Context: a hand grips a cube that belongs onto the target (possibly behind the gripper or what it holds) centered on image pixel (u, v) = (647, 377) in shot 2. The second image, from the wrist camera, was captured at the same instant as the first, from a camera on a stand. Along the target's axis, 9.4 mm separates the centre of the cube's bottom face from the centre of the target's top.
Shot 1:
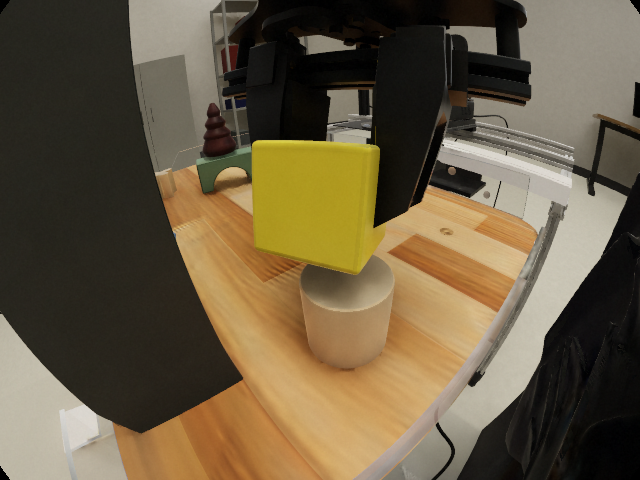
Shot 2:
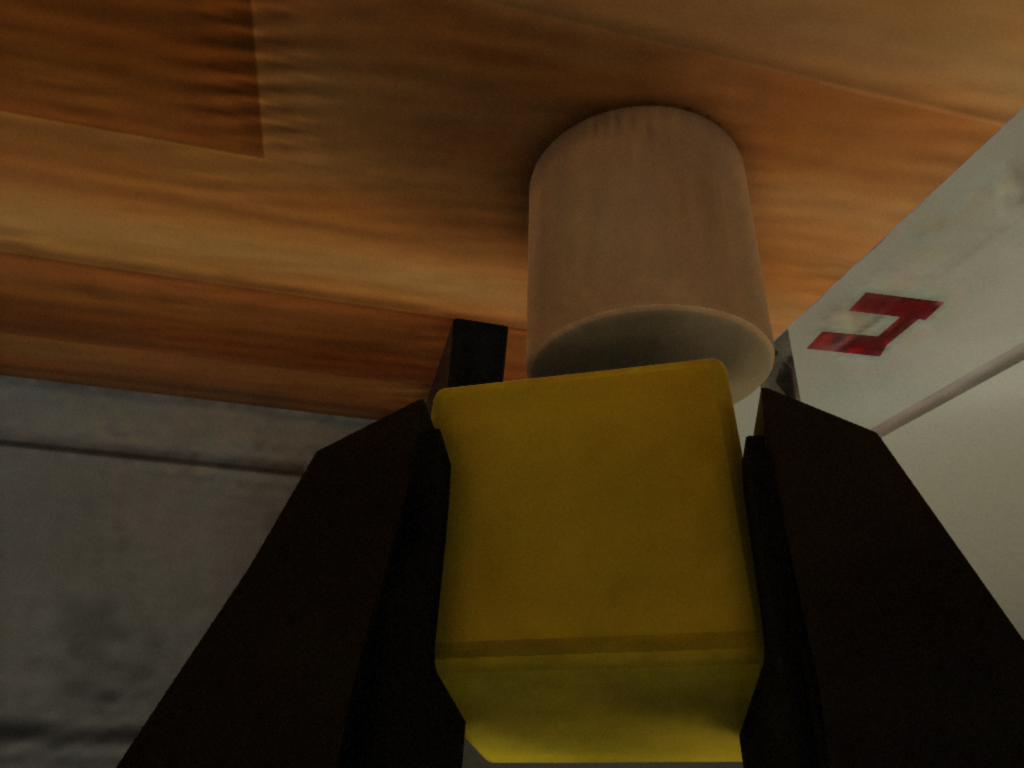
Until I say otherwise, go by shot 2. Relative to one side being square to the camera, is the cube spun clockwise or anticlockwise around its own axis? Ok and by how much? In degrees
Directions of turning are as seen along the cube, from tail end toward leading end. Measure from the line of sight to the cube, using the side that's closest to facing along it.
7 degrees anticlockwise
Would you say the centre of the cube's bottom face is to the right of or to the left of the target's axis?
left
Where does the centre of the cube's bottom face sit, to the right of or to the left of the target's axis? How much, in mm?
7 mm left
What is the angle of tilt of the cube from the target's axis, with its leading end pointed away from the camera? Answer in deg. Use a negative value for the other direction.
12
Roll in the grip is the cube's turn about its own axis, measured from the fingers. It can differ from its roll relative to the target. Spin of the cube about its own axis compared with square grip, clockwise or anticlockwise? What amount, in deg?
5 degrees anticlockwise
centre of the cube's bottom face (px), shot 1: x=325, y=244
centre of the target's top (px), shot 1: x=346, y=275
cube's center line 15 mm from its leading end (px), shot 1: x=327, y=192
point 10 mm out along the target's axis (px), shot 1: x=346, y=247
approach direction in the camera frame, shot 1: [0.07, 0.85, 0.52]
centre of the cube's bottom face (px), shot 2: x=593, y=453
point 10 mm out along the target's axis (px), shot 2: x=653, y=455
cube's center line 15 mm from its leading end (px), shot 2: x=596, y=576
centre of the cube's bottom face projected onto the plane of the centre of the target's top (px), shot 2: x=591, y=380
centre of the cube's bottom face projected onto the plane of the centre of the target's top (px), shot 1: x=326, y=270
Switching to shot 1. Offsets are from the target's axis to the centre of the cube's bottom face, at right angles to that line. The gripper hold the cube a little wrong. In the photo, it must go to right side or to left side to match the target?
Right side
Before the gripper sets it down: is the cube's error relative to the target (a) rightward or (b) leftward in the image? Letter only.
b
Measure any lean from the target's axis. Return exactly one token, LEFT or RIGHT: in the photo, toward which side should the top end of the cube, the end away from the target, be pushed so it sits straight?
LEFT
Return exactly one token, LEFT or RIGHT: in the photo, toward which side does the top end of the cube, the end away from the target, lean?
RIGHT
